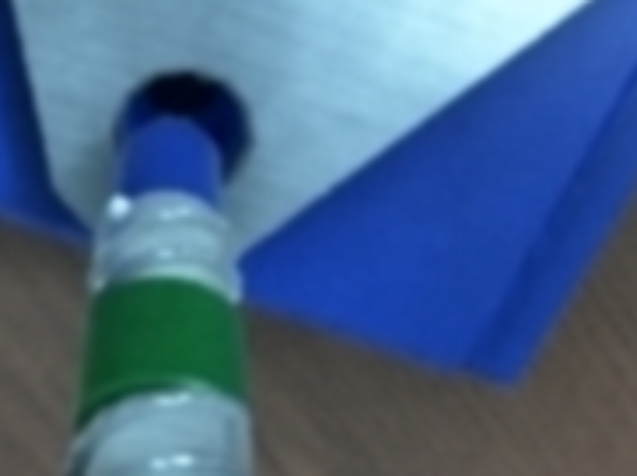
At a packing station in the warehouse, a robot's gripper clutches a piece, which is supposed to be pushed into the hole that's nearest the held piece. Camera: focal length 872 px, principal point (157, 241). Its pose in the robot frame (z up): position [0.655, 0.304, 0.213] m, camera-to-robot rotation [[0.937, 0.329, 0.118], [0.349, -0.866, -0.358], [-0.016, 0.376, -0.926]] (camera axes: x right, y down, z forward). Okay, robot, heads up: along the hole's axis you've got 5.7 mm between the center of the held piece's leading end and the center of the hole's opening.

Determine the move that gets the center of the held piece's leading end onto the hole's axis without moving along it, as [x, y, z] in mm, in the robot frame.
[1.9, 1.7, 0.0]
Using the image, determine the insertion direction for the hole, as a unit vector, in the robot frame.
[0.00, 0.00, -1.00]
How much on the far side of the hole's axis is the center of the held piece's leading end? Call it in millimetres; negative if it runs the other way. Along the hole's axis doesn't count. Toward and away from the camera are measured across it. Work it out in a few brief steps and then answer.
Leading end at (168, 151), hole at (183, 136)
Gap along the axis ≈ 5.7 mm
Pushed straight in, it lands at (169, 141)
Its miss has a component of 5.1 px away from the camera
Scale that way ≈ 5.86 px/mm
Offset = 5.1 / 5.86 = 0.9 mm
=> 0.9
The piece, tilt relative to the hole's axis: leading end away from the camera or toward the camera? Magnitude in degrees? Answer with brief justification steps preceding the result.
Leading end at (168, 151)
50 mm back along its center line: (161, 401)
If it were straight, that would be at (167, 282)
The difference has a component of 130.8 px away from the camera
At about 7.89 px/mm, that's 130.8 / 7.89 = 16.6 mm
Its back end leans asin(16.6 / 50) = 19° that way, so its leading end points toward the camera
=> 19° toward
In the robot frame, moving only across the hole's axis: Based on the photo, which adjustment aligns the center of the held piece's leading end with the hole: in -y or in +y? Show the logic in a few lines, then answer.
Move right ≈ 2.3 mm, along [0.93, 0.37, 0.00]
Move away from the camera ≈ -0.9 mm, along [0.37, -0.93, 0.00]
y: 2.3 × 0.37 + -0.9 × -0.93 = 1.7 mm
=> +y
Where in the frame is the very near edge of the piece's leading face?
(167, 113)
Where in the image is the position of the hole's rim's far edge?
(183, 200)
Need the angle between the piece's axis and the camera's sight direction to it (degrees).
36
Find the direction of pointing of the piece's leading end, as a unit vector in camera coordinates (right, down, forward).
[0.03, -0.66, 0.75]
